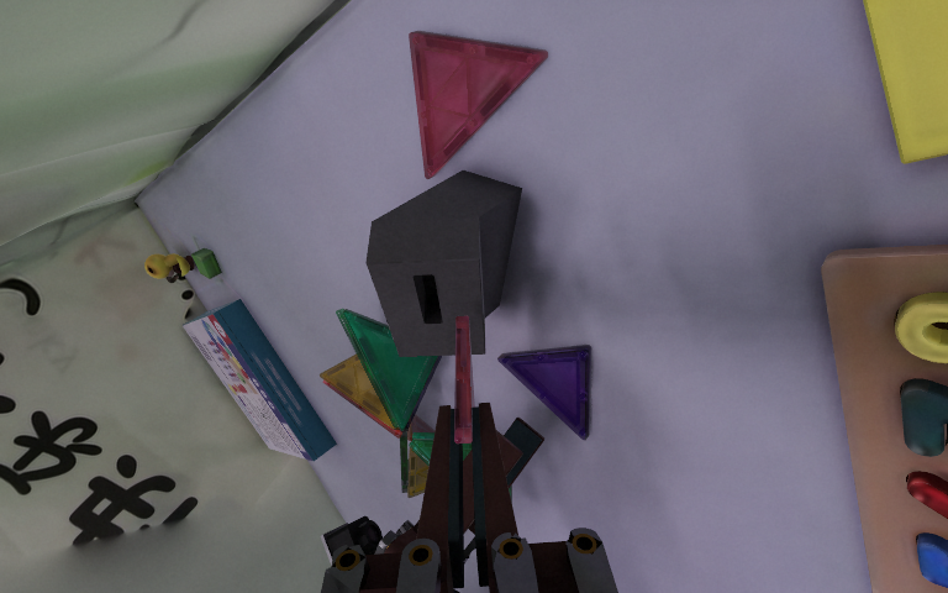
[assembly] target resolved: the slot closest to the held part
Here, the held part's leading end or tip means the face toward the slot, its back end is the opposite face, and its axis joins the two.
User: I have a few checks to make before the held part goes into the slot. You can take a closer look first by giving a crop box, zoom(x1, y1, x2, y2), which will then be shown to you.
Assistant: zoom(320, 180, 620, 480)
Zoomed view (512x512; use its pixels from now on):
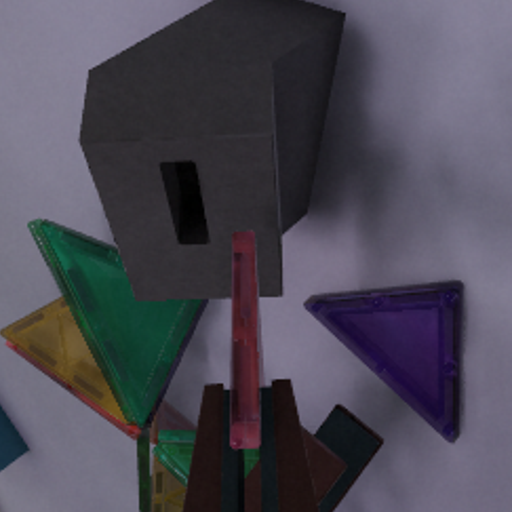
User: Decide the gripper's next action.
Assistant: Tilt the held part's back end 3.8° to the left and 21.6° toward the viewer, pivoting on its leading end. Shift the held part 15.5 mm to the left and 3.2 mm away from the viewer. Then slide it straight in.
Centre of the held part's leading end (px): (243, 231)
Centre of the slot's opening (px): (186, 205)
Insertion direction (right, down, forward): [-0.01, -0.82, 0.57]
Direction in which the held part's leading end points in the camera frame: [-0.05, -0.97, 0.22]
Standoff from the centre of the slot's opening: 9.8 mm
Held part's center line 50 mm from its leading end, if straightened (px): (242, 413)
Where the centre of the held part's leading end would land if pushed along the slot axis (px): (243, 200)
